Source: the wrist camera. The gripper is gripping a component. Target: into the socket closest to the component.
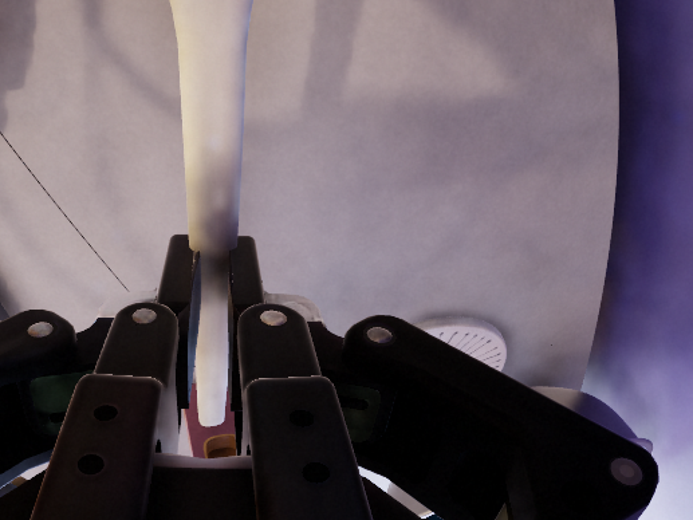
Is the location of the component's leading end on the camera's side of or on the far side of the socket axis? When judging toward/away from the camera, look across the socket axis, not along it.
Far side
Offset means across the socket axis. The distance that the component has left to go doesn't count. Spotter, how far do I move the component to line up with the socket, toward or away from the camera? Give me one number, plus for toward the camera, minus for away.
+3.0 mm
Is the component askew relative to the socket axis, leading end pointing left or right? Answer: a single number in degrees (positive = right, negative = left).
-1
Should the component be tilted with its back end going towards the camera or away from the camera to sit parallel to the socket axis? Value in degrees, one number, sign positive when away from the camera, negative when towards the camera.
7
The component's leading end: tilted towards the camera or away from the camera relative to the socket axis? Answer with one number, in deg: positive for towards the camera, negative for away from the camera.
-7
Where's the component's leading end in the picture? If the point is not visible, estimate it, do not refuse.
(211, 417)
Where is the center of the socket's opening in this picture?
(223, 449)
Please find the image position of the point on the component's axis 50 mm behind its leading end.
(211, 368)
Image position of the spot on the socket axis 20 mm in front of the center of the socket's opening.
(224, 431)
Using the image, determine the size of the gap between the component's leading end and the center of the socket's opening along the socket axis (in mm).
28.5 mm
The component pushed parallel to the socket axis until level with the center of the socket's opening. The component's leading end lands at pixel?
(212, 444)
